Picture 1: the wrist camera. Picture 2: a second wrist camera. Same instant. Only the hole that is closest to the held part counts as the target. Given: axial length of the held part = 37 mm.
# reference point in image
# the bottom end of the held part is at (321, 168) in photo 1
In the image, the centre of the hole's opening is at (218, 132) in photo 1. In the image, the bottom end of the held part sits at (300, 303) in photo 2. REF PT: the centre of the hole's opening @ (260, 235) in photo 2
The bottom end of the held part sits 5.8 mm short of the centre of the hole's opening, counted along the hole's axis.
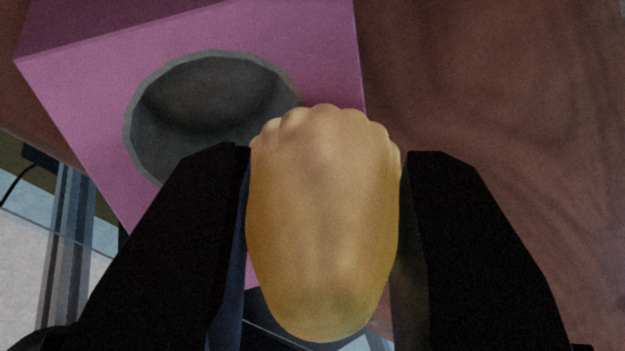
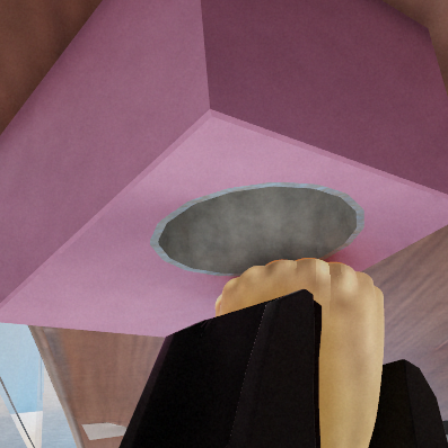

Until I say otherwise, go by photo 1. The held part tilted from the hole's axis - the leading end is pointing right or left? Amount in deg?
14° right
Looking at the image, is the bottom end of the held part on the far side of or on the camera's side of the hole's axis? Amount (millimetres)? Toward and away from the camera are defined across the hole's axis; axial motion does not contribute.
11.2 mm to the far side
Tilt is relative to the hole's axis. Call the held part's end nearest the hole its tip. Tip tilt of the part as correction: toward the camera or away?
As correction, the tip should be tilted 6° toward the camera.
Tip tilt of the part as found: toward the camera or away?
As found, the tip is tilted 6° away from the camera.
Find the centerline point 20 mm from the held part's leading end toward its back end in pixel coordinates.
(321, 241)
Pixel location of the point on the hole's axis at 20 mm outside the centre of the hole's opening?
(232, 206)
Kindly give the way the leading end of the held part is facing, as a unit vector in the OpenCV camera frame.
[0.01, -0.63, 0.77]
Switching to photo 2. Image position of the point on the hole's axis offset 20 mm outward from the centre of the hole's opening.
(274, 352)
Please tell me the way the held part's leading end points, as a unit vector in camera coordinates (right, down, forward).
[-0.06, -0.75, 0.66]
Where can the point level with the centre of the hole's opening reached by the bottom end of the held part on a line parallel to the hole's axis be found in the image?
(296, 275)
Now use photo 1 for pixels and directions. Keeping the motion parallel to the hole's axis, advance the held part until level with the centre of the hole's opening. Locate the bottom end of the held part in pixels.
(314, 150)
